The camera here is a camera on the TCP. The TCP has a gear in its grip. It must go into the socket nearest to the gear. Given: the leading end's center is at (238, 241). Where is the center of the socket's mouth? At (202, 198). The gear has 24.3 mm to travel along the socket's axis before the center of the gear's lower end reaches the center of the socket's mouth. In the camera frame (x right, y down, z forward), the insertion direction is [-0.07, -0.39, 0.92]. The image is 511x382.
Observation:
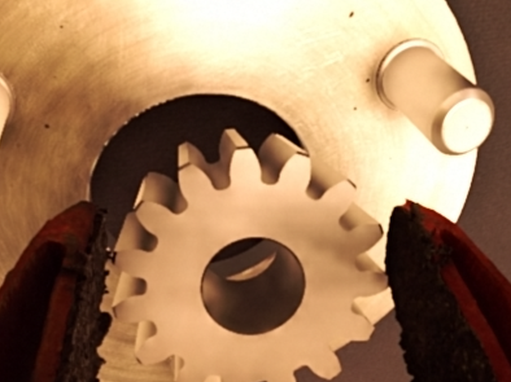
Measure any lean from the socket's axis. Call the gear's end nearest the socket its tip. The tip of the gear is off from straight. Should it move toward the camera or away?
toward
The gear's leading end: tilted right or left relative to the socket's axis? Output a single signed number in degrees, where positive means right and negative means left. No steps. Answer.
0
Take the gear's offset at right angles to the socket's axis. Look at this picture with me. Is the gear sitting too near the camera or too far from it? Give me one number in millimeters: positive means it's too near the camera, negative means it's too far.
+5 mm
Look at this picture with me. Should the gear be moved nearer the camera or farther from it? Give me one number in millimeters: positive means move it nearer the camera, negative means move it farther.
-5 mm
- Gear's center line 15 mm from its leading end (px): (246, 266)
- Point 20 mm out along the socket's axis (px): (216, 253)
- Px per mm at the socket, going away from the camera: 3.7
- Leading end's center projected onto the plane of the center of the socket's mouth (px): (218, 175)
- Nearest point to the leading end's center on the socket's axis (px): (219, 267)
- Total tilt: 22 deg
